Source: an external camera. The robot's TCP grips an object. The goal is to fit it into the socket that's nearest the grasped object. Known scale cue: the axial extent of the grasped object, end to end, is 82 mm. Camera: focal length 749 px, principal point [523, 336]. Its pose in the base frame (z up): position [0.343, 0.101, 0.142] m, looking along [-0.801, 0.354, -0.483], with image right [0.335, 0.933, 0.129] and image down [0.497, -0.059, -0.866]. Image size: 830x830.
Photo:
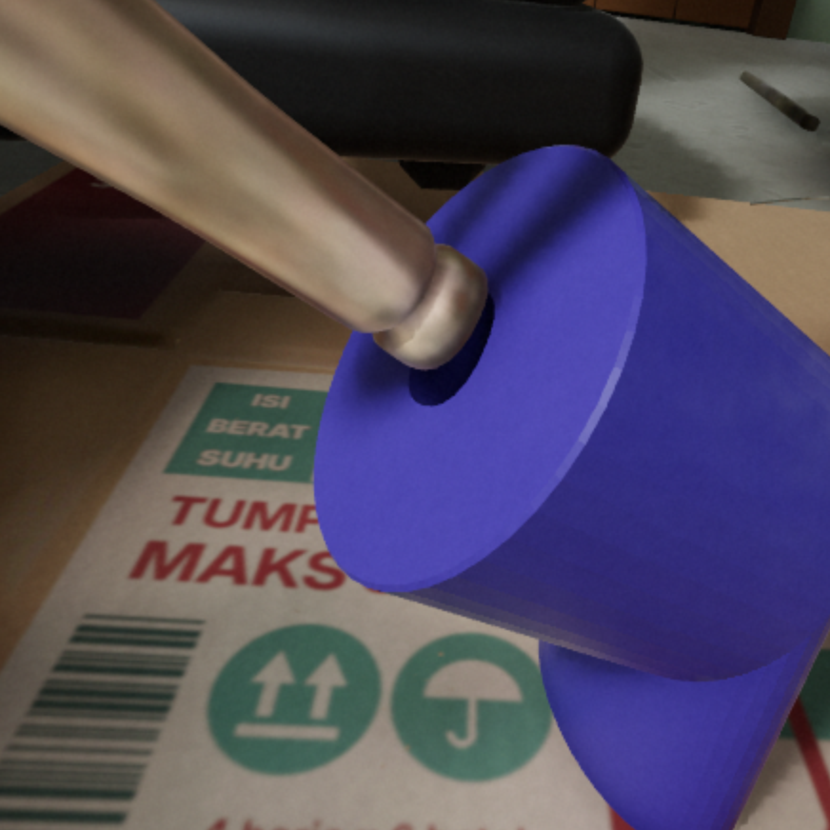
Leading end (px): [444, 316]
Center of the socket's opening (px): [450, 345]
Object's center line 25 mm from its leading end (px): [279, 201]
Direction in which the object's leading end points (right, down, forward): [0.59, 0.45, 0.67]
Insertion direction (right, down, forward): [0.70, 0.44, 0.56]
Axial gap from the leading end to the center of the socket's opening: 3.0 mm
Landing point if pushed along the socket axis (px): [463, 327]
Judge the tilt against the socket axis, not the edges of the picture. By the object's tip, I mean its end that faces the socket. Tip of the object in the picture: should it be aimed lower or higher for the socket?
higher
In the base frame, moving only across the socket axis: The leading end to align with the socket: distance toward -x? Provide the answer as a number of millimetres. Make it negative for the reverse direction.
-0.3
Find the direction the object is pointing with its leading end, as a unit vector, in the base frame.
[-0.11, 0.76, -0.63]
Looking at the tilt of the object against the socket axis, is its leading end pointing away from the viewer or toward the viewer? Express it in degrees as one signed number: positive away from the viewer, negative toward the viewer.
7.8
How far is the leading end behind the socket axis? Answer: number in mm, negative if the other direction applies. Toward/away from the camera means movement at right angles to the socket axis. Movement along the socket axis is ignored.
-0.5
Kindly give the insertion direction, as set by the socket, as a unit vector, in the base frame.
[0.00, 0.83, -0.56]
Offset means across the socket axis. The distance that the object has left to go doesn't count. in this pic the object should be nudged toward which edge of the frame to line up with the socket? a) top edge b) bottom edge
b
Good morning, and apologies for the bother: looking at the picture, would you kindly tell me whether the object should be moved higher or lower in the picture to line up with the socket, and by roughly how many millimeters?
Lower, by 2.8 mm
